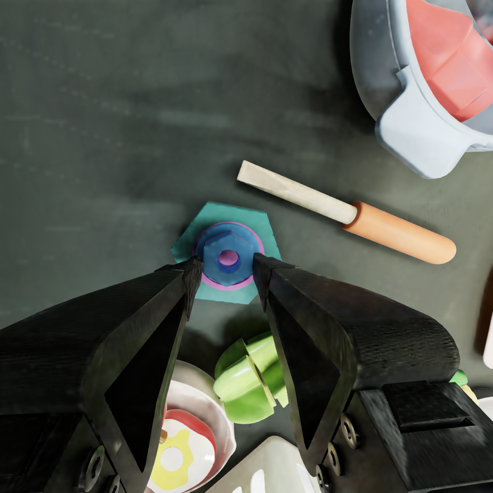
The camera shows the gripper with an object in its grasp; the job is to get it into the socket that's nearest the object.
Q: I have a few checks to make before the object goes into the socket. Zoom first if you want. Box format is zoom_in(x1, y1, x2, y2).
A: zoom_in(170, 190, 290, 310)
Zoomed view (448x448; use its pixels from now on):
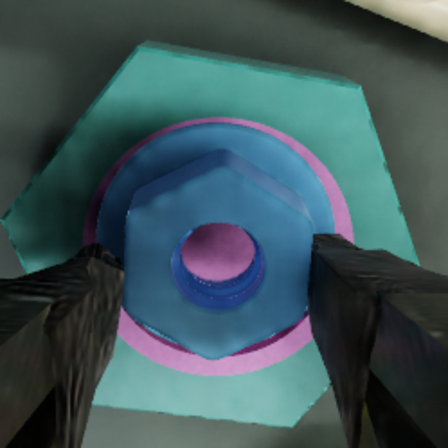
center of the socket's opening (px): (220, 252)
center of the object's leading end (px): (217, 237)
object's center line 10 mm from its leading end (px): (218, 259)
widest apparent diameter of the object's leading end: 236 px
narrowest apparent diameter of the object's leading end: 223 px
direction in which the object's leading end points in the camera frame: [-0.09, -0.27, 0.96]
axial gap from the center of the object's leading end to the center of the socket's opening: 7.1 mm
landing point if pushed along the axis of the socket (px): (217, 224)
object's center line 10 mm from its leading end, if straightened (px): (218, 258)
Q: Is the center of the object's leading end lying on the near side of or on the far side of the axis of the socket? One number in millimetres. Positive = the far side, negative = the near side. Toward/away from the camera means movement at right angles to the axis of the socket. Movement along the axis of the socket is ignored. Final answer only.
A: -4.6
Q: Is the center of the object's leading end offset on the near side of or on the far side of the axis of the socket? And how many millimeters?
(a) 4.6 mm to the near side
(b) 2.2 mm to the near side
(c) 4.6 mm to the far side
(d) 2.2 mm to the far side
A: a
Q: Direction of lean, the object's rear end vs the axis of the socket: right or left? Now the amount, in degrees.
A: 0 degrees
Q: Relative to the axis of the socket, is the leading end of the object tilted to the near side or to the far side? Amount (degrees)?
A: near side, 1 degree
